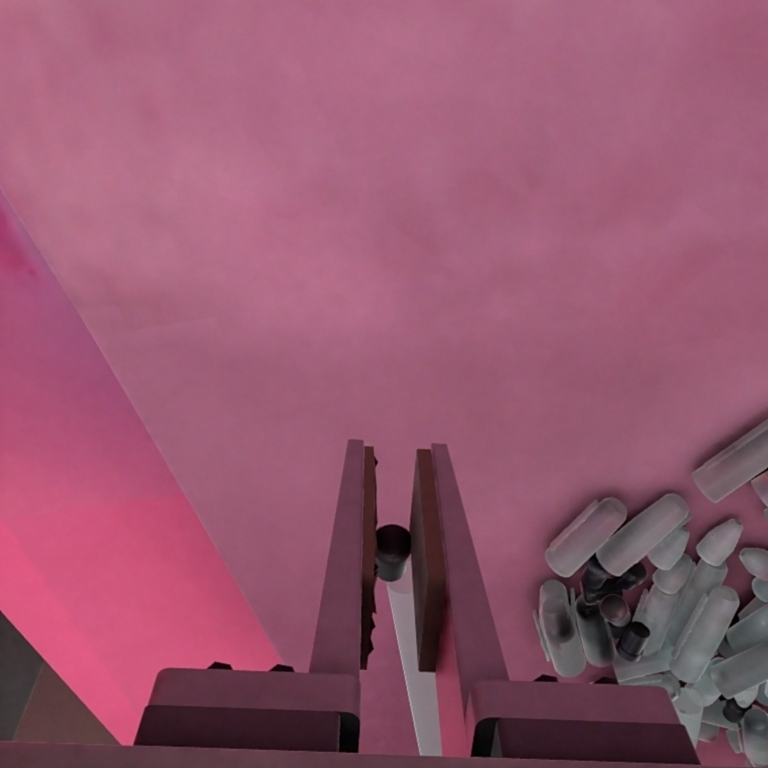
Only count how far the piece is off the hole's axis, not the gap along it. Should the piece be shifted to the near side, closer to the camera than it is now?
Yes

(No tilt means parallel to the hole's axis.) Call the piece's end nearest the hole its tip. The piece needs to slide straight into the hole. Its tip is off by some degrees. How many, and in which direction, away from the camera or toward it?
13 degrees, away from the camera.

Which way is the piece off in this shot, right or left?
It's off to the left.

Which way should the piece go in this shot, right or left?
It should go right.

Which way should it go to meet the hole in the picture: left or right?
Right

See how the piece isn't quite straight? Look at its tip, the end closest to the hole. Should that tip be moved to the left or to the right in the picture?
Right
